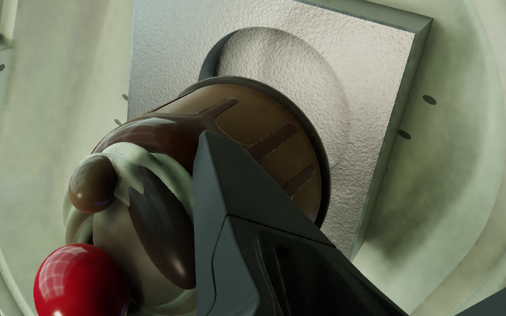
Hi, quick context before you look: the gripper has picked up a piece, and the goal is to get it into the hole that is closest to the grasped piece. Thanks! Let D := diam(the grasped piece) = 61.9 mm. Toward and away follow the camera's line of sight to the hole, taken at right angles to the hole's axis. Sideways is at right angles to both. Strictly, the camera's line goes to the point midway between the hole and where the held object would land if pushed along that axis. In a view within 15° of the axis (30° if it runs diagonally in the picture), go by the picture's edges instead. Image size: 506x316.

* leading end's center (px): (239, 169)
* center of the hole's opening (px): (267, 110)
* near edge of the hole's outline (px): (328, 60)
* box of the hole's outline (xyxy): [197, 26, 349, 188]
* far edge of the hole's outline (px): (217, 151)
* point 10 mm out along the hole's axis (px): (254, 119)
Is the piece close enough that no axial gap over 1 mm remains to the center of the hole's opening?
no
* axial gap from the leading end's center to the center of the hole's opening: 34.6 mm
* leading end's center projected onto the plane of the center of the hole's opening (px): (285, 130)
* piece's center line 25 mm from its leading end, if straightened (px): (195, 206)
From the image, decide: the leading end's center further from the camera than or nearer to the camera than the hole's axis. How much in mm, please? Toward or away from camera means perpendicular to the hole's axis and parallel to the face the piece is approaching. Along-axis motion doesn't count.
0.7 mm nearer
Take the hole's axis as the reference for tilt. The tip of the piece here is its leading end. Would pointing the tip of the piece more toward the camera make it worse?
No
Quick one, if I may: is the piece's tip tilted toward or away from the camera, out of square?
Away
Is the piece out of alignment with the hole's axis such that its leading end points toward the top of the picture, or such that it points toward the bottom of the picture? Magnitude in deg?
3° down
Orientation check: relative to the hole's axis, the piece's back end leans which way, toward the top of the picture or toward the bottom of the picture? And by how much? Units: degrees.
3° up
